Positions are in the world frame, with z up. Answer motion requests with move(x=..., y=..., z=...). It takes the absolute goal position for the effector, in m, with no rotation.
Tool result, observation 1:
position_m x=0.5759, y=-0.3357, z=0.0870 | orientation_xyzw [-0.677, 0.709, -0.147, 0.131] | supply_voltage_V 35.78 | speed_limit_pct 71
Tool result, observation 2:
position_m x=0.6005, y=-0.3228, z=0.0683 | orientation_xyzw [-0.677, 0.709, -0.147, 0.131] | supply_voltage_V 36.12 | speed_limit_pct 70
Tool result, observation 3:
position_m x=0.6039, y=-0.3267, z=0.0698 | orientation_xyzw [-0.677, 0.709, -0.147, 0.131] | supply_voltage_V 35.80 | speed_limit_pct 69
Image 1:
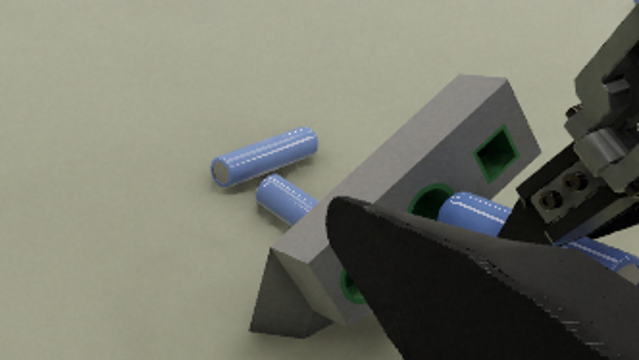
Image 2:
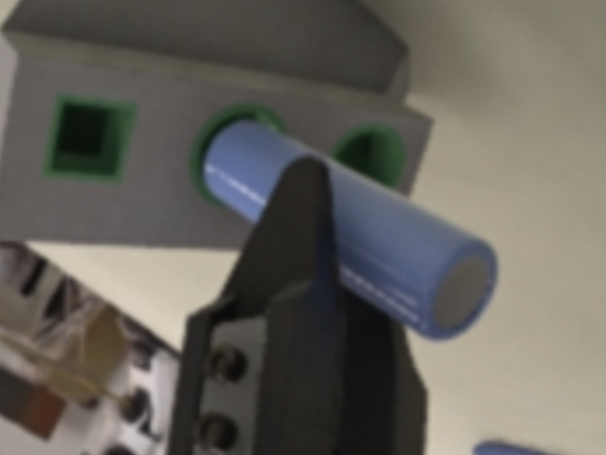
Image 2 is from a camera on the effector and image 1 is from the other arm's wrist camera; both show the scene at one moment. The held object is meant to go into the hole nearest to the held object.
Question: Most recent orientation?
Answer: [-0.677, 0.709, -0.147, 0.131]

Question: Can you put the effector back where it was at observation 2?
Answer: move(x=0.6005, y=-0.3228, z=0.0683)
